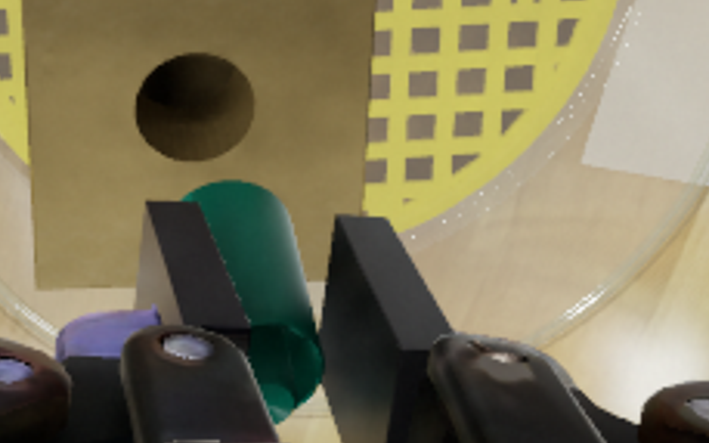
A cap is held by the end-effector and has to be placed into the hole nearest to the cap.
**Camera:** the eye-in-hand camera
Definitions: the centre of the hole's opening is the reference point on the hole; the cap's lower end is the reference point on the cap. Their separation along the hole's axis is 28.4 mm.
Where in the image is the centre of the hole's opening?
(194, 108)
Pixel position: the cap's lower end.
(227, 234)
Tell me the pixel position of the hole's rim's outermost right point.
(254, 94)
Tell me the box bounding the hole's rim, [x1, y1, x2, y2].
[134, 53, 254, 162]
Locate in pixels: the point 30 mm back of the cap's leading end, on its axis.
(258, 371)
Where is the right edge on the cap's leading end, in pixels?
(291, 220)
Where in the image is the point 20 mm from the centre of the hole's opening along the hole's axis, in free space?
(209, 165)
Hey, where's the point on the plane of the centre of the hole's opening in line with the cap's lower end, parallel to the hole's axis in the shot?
(204, 146)
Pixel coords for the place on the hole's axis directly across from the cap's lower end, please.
(216, 192)
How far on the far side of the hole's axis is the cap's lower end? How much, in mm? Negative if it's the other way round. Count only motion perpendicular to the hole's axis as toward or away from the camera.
7.3
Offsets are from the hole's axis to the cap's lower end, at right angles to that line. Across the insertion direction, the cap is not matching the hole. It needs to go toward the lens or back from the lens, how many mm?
Toward the lens, 7.3 mm.
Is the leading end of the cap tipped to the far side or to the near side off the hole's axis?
near side
